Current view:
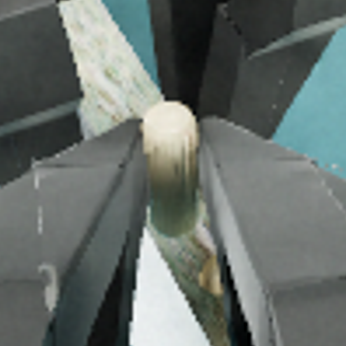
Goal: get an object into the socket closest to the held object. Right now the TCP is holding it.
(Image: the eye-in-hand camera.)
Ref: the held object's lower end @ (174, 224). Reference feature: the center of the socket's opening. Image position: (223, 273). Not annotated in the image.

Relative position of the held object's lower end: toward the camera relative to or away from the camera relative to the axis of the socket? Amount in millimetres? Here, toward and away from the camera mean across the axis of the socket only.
2.4 mm away

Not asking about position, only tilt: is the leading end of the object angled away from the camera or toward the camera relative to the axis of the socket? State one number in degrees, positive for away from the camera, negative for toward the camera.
+1

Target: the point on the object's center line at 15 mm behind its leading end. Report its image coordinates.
(171, 160)

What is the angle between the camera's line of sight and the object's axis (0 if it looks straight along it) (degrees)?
39

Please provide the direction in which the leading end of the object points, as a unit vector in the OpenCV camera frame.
[0.03, 0.74, 0.67]

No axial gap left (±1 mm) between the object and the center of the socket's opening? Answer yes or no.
No

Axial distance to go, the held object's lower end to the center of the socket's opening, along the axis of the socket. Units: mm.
9.8 mm

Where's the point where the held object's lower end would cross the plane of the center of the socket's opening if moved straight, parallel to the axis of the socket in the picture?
(176, 263)

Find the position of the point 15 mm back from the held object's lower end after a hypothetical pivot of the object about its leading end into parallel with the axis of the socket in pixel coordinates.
(171, 159)
